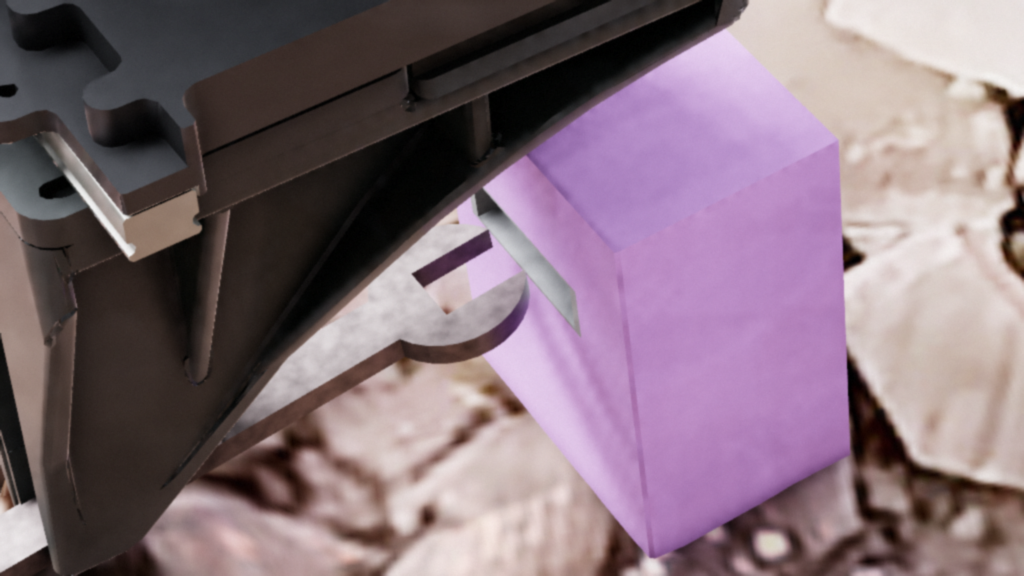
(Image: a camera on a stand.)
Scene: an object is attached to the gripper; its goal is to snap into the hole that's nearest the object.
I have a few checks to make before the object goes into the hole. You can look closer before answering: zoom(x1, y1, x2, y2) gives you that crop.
zoom(150, 36, 690, 576)
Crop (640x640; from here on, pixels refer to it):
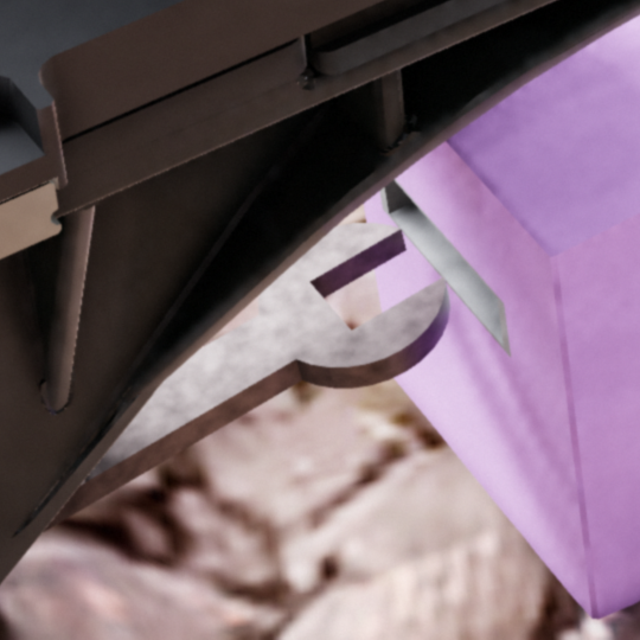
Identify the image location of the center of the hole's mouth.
(441, 254)
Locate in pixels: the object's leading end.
(425, 263)
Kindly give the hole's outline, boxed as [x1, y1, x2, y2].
[381, 165, 503, 346]
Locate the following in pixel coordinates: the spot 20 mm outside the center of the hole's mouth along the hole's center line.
(299, 326)
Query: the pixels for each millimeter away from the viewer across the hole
2.4
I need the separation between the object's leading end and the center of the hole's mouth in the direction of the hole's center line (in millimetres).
2.4 mm
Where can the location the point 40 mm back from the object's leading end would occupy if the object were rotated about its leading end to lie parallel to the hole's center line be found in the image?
(136, 408)
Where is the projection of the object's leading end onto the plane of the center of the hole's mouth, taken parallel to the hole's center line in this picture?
(441, 254)
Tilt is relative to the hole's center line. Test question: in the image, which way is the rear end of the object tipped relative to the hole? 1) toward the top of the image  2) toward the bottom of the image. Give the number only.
2
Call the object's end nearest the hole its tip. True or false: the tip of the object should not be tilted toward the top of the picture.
True
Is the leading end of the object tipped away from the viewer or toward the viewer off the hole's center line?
toward
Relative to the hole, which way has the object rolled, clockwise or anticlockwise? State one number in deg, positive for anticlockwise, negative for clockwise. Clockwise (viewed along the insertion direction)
-0.2
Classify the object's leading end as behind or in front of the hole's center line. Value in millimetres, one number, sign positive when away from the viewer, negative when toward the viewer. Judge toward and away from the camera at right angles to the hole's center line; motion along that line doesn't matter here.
-0.1
